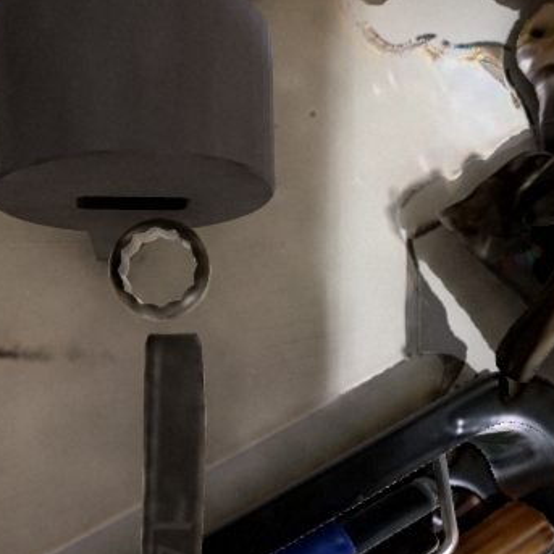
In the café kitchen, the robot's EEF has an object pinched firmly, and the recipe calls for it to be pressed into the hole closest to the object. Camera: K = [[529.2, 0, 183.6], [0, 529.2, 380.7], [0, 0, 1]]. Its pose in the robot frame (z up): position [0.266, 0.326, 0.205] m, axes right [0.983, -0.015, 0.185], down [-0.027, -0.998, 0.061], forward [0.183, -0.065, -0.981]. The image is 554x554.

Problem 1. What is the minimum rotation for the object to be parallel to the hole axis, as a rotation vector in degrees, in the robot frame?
[1, 0, 4]

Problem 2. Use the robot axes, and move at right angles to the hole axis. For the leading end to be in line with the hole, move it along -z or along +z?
+z

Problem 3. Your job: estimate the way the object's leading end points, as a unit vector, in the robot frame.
[0.04, 1.00, -0.01]

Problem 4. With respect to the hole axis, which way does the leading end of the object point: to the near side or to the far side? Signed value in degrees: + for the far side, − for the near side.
1

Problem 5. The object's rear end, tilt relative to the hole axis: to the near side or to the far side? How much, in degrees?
Near side, 1°

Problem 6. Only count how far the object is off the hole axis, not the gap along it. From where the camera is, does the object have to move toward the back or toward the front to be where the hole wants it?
front

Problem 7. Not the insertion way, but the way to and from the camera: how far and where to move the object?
4.4 mm closer to the camera

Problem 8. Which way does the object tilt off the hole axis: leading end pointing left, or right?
Right

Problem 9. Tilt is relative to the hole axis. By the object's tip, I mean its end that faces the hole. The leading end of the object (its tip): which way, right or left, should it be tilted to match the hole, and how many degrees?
Left, 4°

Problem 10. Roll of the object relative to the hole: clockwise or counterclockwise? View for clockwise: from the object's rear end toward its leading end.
Counterclockwise

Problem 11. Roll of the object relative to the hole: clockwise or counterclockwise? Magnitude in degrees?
Counterclockwise, 16°

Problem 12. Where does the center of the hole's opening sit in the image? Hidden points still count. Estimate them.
(133, 203)

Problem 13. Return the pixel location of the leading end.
(161, 220)

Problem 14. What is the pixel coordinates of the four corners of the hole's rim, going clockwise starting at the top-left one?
(76, 195), (194, 197), (184, 210), (76, 209)

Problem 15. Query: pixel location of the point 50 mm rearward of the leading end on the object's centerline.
(156, 446)

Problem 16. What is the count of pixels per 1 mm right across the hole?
4.8

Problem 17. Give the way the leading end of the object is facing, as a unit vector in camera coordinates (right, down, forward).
[0.03, -1.00, -0.05]

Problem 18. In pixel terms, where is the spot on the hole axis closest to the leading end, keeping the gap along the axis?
(134, 215)
